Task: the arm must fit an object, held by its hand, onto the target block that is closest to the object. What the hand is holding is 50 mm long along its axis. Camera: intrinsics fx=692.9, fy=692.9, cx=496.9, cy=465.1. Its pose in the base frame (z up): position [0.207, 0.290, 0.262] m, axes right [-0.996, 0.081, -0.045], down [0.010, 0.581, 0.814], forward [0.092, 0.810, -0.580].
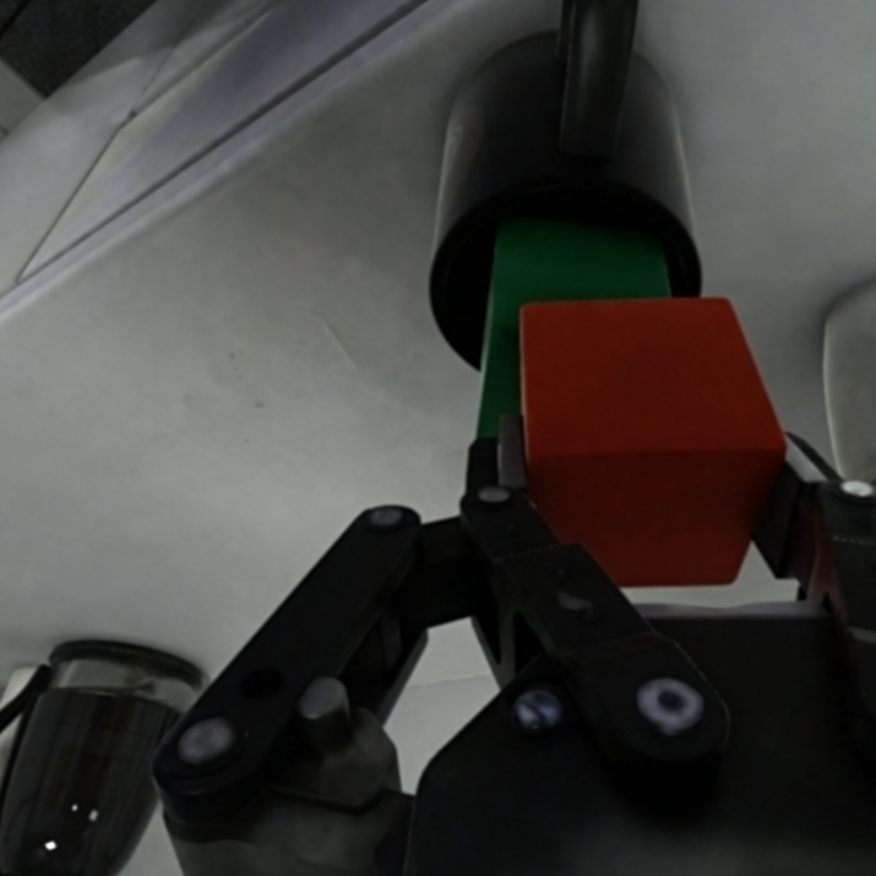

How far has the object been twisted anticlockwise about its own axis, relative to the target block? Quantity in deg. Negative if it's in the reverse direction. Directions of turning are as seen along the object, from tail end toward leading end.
+9
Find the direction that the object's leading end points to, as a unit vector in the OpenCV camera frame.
[0.00, -0.74, 0.67]
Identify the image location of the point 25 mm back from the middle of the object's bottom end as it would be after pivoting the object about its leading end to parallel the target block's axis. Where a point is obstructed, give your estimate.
(621, 452)
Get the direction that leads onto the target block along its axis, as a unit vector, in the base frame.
[0.00, 0.00, -1.00]
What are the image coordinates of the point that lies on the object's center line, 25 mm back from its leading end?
(628, 445)
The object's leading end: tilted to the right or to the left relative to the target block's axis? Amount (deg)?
4 degrees left
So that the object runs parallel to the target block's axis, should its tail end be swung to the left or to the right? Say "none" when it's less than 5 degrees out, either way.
none
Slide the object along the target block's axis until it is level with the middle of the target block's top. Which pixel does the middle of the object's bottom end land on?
(614, 364)
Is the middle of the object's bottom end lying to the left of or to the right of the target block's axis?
Right
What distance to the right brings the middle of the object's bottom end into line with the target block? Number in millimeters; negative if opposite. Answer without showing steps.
-13
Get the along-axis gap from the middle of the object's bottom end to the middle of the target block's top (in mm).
4
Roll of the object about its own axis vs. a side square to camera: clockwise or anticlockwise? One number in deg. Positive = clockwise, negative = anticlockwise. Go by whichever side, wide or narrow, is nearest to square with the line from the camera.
+13
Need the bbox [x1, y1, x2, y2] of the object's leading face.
[520, 294, 730, 443]
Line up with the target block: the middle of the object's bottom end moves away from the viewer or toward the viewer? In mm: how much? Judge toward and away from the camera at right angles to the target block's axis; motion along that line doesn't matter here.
14 mm away
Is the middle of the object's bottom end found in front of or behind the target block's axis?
In front
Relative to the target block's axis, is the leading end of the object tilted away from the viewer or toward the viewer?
Away
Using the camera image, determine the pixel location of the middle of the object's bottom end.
(615, 376)
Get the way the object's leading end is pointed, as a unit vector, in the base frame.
[0.06, 0.11, -0.99]
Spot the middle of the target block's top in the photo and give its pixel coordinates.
(568, 402)
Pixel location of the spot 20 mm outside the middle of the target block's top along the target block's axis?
(569, 458)
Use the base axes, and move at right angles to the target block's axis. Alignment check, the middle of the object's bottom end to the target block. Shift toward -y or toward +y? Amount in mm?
15 mm +y
